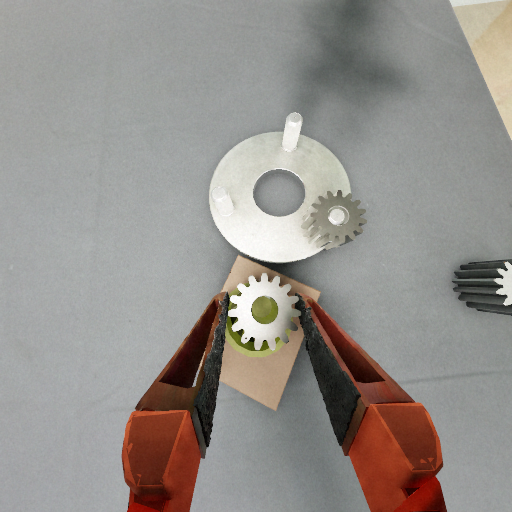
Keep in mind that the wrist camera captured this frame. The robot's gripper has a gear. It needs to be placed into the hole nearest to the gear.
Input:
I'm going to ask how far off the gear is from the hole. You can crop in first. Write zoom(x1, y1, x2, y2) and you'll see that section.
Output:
zoom(190, 220, 360, 390)
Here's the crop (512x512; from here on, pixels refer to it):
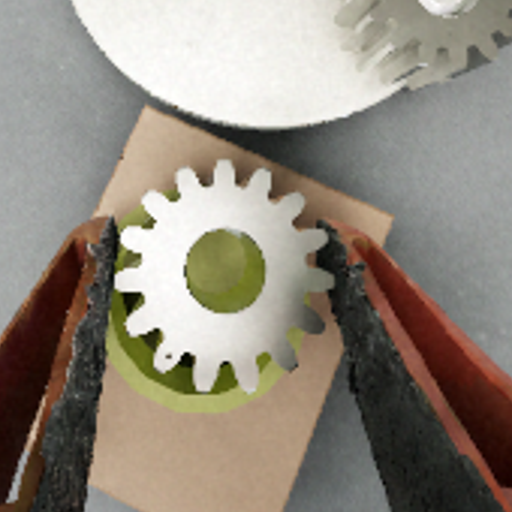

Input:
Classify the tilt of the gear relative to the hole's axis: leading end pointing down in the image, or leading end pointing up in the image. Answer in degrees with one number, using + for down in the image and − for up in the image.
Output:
6

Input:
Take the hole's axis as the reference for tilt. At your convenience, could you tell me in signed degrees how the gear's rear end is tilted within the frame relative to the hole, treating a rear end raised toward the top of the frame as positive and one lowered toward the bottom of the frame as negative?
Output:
+6°

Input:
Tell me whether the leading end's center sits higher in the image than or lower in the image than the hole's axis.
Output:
higher

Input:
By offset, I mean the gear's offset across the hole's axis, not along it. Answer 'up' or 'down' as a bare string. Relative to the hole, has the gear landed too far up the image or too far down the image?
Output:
up
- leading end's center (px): [215, 260]
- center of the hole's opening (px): [200, 294]
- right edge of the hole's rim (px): [293, 295]
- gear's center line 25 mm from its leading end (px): [225, 269]
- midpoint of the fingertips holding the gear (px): [218, 241]
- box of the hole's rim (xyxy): [109, 201, 293, 394]

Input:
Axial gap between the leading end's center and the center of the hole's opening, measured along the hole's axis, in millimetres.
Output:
Can't tell exactly from nearly end-on: roughly 0 to 8 mm. A look from the side would help.
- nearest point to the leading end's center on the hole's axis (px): [199, 297]
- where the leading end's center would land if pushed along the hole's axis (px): [215, 258]
